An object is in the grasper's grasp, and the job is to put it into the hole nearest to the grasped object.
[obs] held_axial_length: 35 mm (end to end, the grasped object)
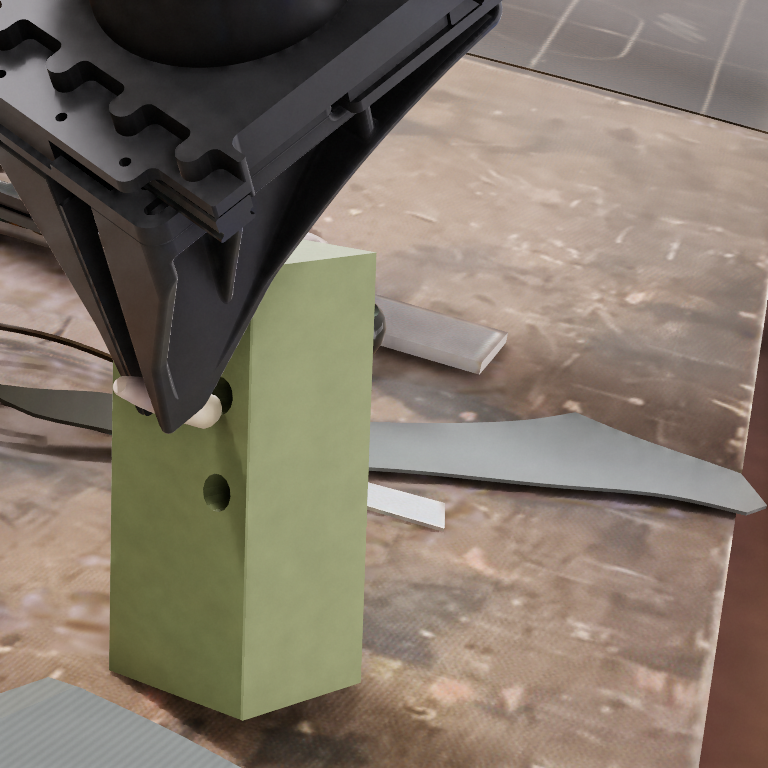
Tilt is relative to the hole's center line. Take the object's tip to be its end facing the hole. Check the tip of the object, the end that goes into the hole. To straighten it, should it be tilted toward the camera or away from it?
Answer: Toward the camera
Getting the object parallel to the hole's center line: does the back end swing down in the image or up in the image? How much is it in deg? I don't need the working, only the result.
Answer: Down, 16.9°
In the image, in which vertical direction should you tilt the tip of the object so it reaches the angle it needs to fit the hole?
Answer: Up
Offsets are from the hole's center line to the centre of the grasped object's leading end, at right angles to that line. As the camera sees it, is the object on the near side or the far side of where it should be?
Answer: the far side
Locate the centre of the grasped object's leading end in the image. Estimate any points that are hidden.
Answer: [211, 412]
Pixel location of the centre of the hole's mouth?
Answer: [218, 395]
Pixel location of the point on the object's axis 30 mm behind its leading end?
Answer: [131, 388]
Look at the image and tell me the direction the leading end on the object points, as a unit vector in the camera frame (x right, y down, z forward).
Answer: [0.53, 0.19, 0.82]
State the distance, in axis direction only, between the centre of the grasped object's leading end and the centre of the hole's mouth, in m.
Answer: 0.0014 m
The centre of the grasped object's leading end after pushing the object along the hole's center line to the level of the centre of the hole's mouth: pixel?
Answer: [215, 411]
